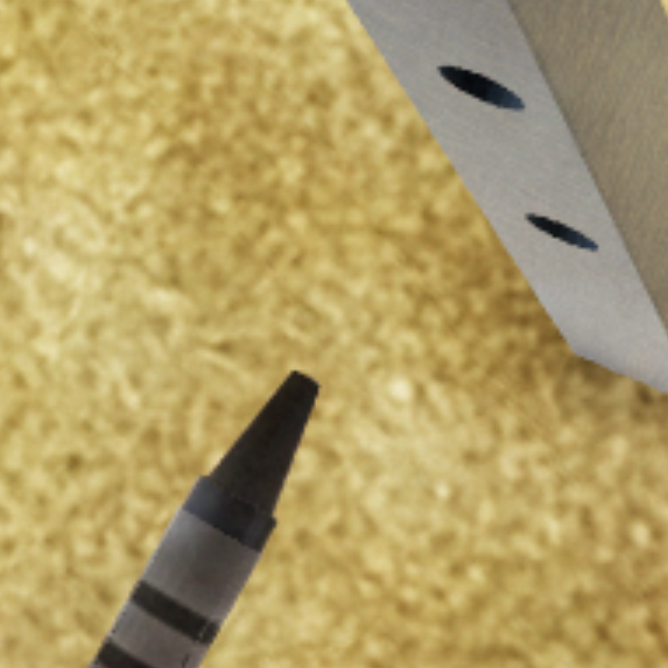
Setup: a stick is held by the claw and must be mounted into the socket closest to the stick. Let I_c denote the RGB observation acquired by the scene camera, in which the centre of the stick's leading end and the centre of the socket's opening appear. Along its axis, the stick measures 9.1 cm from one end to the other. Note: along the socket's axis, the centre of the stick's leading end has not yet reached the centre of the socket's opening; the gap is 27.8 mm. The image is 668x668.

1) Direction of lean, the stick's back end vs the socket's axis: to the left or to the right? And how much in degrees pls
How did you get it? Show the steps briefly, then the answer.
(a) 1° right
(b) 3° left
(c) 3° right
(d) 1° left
Leading end at (309, 372)
20 mm back along its center line: (190, 583)
If it were straight, that would be at (201, 589)
The difference has a component of 12.3 px to the left
At about 12.26 px/mm, that's 12.3 / 12.26 = 1.0 mm
Its back end leans asin(1.0 / 20) = 3° that way, so its leading end points to the right
Final answer: b
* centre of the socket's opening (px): (481, 88)
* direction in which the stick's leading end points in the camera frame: [0.50, -0.87, 0.05]
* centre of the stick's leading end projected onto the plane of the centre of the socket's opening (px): (456, 79)
